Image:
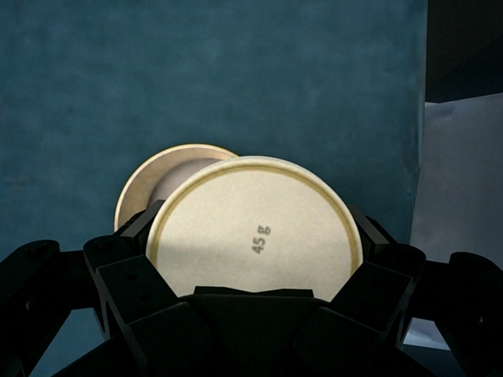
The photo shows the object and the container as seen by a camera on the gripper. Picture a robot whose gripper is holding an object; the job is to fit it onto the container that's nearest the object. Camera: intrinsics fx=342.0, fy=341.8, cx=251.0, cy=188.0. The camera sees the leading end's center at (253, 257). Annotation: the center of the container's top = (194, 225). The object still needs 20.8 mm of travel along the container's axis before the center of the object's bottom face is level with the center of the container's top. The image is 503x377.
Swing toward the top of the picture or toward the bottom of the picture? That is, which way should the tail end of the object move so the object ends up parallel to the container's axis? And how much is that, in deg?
up, 14°
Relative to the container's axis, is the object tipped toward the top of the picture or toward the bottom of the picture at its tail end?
down
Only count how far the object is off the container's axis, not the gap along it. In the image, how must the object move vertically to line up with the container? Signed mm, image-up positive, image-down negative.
+10 mm
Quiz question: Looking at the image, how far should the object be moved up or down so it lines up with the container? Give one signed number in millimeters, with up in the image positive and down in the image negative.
+10 mm
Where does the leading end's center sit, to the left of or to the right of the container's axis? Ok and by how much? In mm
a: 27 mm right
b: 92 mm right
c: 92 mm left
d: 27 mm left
a
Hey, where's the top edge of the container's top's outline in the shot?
(195, 143)
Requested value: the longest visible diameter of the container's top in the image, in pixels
165 px
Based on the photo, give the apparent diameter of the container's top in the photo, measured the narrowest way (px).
162 px
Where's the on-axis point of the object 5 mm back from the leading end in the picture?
(253, 262)
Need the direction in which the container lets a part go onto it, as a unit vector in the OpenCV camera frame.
[0.05, 0.05, 1.00]
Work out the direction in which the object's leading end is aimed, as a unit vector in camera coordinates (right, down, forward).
[0.01, -0.20, 0.98]
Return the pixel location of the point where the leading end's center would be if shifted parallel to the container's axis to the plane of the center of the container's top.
(255, 249)
